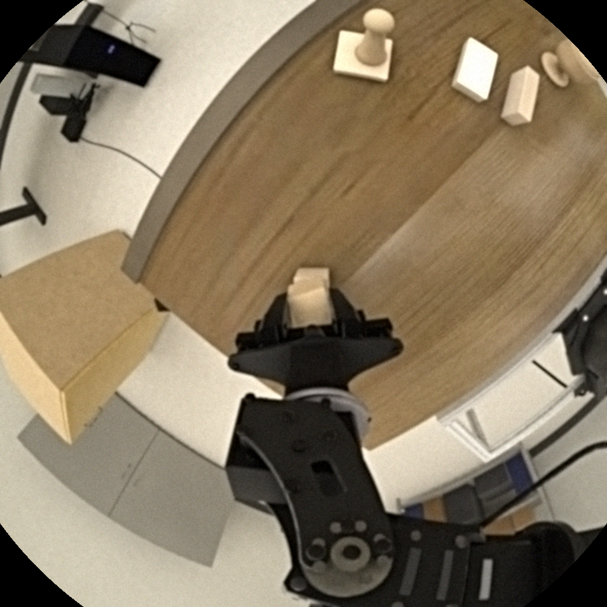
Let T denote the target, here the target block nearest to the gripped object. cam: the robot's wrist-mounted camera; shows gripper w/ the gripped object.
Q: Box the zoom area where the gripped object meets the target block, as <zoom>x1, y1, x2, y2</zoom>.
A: <zoom>260, 240, 360, 340</zoom>
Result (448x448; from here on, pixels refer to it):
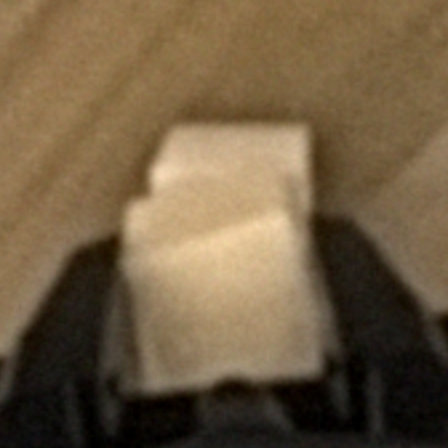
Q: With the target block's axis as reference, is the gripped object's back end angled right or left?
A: right
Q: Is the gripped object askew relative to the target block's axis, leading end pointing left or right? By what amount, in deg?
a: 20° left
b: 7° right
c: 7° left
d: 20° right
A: c
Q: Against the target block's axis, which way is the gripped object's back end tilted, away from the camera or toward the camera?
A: toward
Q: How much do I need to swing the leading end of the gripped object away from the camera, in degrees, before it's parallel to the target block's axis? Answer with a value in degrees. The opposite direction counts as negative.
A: -3
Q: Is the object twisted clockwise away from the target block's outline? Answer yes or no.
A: No
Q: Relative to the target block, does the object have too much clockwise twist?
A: No.
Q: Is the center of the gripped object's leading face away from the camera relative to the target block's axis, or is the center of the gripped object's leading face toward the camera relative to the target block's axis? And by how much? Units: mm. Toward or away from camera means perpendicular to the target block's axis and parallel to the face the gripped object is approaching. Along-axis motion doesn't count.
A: toward, 0.2 mm
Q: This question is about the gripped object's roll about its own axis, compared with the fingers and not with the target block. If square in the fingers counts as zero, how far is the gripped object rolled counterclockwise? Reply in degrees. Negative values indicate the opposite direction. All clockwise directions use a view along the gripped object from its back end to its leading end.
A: 12
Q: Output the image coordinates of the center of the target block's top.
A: [228, 240]
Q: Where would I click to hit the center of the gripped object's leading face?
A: [225, 247]
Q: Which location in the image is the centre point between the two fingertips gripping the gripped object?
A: [231, 295]
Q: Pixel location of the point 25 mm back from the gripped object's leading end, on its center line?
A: [229, 305]
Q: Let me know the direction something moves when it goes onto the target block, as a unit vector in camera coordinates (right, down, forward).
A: [0.13, -0.43, 0.89]
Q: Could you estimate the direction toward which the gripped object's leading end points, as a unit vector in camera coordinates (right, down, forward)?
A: [0.00, -0.42, 0.91]
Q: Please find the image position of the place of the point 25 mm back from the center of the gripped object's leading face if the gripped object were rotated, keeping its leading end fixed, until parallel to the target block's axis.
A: [209, 307]
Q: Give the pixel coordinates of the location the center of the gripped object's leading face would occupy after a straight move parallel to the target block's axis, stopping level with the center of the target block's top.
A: [227, 238]
